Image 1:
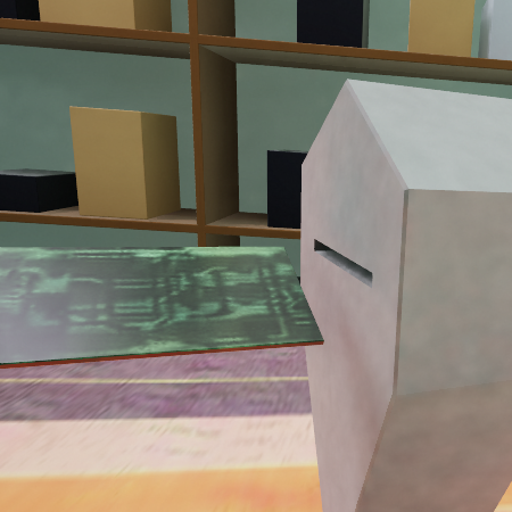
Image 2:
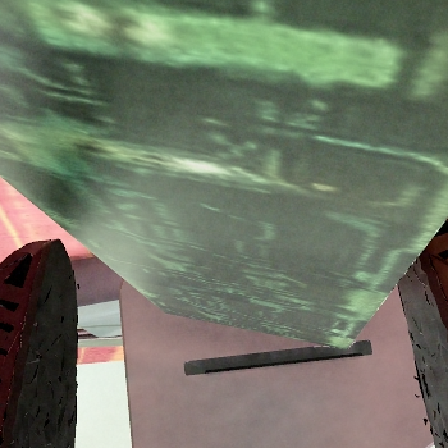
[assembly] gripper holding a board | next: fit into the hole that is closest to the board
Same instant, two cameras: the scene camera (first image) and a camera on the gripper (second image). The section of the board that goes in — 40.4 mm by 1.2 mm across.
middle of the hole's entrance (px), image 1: (339, 260)
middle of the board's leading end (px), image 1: (302, 290)
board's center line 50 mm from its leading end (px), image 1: (45, 300)
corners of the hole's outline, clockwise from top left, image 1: (314, 238), (372, 273), (372, 288), (314, 250)
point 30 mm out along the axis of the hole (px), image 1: (206, 263)
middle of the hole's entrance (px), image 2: (276, 358)
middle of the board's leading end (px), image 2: (254, 328)
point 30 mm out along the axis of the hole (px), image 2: (268, 346)
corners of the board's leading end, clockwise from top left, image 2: (165, 307), (348, 344), (347, 350), (164, 313)
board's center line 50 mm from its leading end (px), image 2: (239, 293)
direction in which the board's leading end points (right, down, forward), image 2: [0.12, 0.18, 0.98]
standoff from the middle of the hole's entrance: 10.0 mm
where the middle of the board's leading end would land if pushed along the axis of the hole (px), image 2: (258, 333)
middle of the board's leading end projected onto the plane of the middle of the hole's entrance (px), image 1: (343, 288)
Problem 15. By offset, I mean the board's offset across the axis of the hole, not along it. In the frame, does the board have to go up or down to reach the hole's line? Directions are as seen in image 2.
It has to go down in the frame.
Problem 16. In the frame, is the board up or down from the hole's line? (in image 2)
It's up from the line in the frame.
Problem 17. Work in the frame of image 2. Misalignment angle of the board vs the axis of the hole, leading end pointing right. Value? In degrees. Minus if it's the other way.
-1.6
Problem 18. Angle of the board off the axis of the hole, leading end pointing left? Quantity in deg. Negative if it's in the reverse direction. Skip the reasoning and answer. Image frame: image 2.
1.6
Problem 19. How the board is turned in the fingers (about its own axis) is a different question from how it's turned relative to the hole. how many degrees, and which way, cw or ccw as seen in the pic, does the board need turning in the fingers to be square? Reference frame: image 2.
18.1° ccw
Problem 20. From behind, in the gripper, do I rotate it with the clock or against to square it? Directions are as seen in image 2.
against
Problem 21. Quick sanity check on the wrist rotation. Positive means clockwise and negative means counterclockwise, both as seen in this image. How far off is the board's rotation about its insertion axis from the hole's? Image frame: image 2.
18.1°
